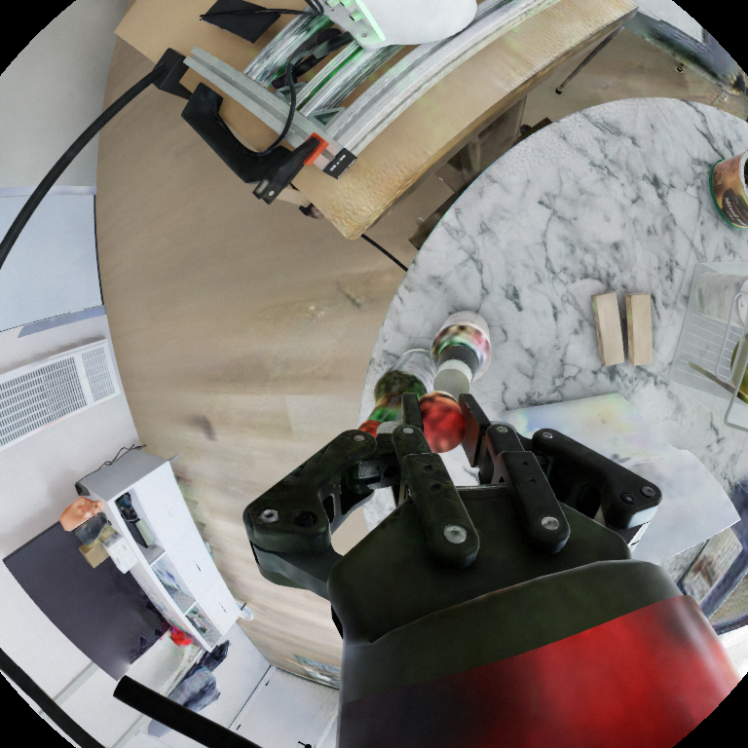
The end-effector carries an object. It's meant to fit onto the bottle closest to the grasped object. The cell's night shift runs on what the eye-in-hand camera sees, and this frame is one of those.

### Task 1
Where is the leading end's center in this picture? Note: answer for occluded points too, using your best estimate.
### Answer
(435, 412)
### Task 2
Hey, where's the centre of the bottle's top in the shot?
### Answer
(451, 386)
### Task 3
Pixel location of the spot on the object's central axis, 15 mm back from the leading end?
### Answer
(440, 426)
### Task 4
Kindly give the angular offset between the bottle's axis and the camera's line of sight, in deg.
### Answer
20 deg
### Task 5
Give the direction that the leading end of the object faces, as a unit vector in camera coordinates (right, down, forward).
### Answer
[0.02, -0.31, 0.95]
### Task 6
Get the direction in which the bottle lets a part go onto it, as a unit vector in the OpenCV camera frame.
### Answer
[0.31, -0.29, 0.90]
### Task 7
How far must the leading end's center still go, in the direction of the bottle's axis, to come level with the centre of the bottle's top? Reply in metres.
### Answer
0.0219 m
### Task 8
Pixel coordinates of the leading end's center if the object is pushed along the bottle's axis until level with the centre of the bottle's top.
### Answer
(441, 397)
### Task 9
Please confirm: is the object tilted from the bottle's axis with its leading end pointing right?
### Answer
No
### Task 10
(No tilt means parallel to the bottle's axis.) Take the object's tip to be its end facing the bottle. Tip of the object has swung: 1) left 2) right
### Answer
1
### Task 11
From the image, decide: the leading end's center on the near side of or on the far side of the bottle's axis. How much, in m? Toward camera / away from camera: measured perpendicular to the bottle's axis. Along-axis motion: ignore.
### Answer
Far side, 0.0085 m
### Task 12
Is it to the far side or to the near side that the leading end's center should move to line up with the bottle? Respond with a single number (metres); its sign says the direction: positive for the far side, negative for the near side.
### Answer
-0.0085
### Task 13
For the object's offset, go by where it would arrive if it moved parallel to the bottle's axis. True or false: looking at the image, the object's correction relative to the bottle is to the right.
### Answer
True
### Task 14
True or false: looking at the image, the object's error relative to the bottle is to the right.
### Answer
False
